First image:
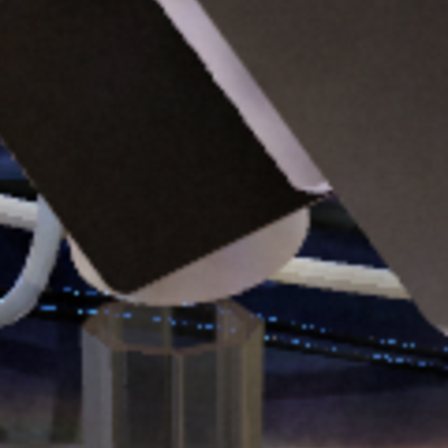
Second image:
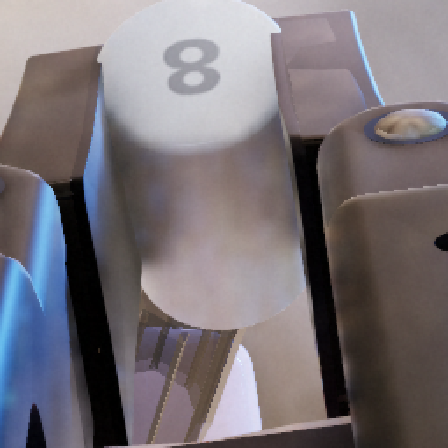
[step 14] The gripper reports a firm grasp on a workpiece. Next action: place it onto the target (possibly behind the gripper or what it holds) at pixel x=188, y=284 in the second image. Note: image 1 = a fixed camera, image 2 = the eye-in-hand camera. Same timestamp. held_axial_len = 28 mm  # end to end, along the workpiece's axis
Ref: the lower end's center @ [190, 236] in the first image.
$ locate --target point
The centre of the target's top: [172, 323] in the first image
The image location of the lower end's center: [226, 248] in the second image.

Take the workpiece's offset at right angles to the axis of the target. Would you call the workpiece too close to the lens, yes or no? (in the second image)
No
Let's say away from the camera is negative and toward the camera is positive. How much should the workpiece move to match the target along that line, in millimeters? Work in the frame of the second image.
+1 mm
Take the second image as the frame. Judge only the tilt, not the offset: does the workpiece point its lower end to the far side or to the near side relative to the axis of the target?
Far side
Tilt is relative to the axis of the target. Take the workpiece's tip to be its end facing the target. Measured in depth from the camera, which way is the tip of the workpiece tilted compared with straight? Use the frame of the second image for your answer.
Away from the camera
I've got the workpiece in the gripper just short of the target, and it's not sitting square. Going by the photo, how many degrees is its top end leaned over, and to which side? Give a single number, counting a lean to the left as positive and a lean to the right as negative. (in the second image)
16°
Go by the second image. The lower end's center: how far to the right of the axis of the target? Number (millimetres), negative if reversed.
2
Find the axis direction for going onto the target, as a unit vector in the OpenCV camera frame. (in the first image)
[0.00, 0.91, 0.41]
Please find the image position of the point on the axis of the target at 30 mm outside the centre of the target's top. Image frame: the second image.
[250, 84]
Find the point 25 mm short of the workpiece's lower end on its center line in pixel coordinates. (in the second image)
[195, 85]
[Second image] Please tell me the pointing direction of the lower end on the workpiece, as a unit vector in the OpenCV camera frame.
[0.13, 0.70, 0.71]
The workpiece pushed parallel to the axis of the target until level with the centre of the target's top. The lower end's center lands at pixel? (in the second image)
[214, 285]
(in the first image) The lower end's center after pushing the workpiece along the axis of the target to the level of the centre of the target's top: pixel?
[190, 312]
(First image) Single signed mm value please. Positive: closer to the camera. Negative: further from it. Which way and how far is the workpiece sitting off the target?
-2
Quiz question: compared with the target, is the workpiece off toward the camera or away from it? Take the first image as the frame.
Away from it
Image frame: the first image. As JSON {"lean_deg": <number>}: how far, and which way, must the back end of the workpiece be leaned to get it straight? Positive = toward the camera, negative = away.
{"lean_deg": -15}
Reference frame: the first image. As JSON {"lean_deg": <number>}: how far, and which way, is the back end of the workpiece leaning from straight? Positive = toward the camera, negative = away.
{"lean_deg": 15}
